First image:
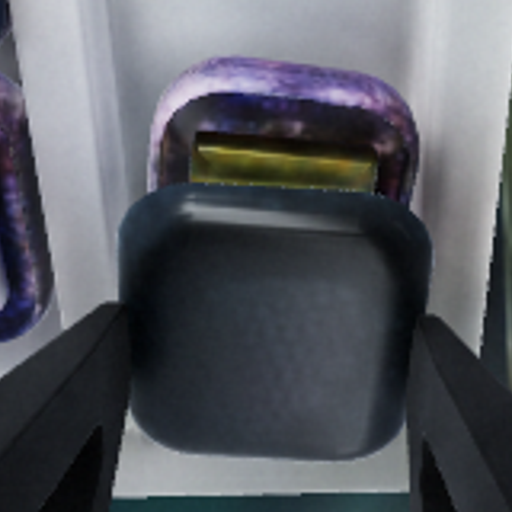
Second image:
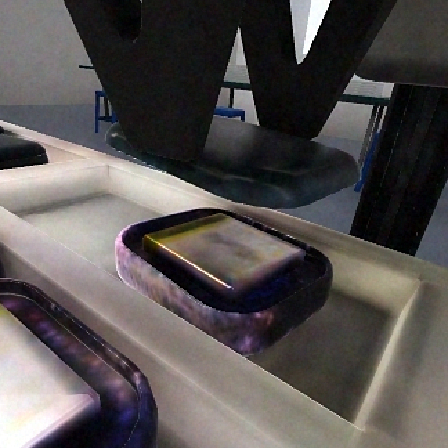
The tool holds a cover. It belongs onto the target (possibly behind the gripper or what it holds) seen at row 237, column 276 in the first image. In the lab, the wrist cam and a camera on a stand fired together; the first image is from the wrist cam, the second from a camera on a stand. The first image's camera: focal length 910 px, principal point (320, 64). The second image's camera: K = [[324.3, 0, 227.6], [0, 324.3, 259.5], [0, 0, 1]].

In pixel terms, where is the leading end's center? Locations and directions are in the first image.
(271, 329)
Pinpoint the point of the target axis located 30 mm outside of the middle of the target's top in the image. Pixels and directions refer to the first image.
(266, 392)
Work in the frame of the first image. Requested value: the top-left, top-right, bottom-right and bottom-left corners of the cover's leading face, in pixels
(110, 176), (444, 194), (402, 455), (128, 441)
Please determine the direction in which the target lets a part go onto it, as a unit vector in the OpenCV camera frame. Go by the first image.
[0.00, -0.44, 0.90]
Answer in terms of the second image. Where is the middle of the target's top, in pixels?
(224, 240)
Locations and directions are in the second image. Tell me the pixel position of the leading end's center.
(233, 156)
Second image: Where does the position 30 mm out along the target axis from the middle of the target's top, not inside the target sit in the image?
(237, 98)
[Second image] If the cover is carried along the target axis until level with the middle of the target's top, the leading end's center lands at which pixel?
(225, 240)
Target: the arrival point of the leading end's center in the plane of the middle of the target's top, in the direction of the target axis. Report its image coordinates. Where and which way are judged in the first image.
(277, 237)
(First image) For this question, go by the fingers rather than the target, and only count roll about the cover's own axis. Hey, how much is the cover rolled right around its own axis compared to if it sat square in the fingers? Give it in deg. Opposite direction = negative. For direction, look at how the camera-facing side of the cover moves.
1
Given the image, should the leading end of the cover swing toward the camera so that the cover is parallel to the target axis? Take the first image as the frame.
no
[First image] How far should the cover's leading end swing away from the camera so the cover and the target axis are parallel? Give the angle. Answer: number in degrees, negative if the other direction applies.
4
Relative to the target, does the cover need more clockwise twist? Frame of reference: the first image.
Yes.
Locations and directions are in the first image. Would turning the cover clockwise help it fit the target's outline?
Yes.
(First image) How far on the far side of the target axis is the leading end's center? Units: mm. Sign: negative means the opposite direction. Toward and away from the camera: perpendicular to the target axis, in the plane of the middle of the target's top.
0.1
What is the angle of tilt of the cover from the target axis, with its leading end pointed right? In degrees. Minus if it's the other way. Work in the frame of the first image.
0
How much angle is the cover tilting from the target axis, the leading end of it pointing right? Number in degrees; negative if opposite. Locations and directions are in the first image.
0
